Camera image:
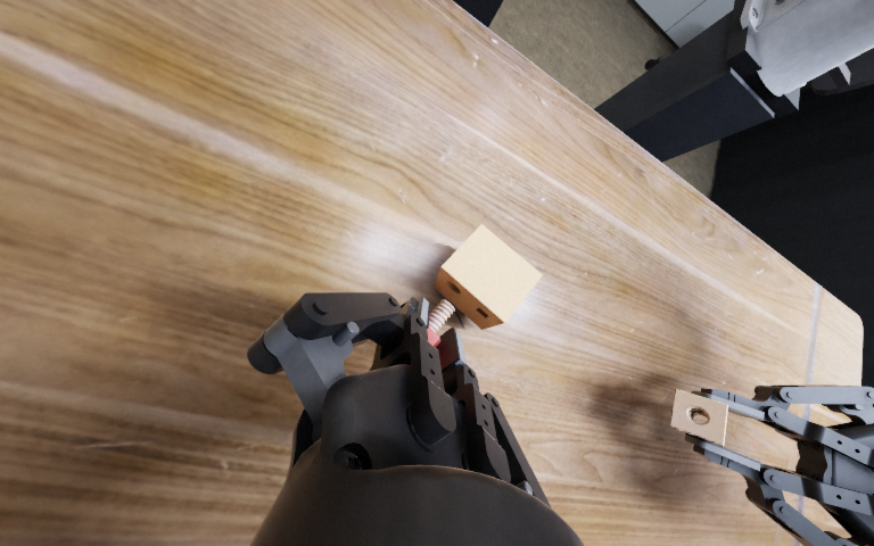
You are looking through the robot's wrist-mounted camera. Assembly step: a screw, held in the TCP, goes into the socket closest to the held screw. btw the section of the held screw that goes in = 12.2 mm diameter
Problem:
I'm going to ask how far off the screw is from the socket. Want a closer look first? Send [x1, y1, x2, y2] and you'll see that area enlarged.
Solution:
[380, 250, 500, 370]
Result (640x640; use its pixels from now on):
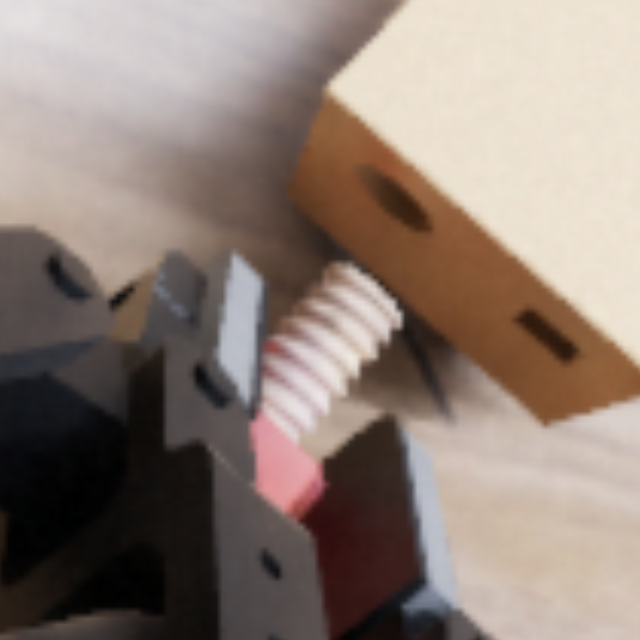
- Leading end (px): [370, 291]
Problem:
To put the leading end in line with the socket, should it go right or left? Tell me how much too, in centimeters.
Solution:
0.6 cm left
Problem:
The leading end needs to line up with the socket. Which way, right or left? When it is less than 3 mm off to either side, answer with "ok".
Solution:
Left
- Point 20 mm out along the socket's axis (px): [293, 310]
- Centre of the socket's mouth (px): [393, 199]
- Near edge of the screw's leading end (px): [378, 284]
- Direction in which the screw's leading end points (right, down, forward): [0.66, -0.70, 0.27]
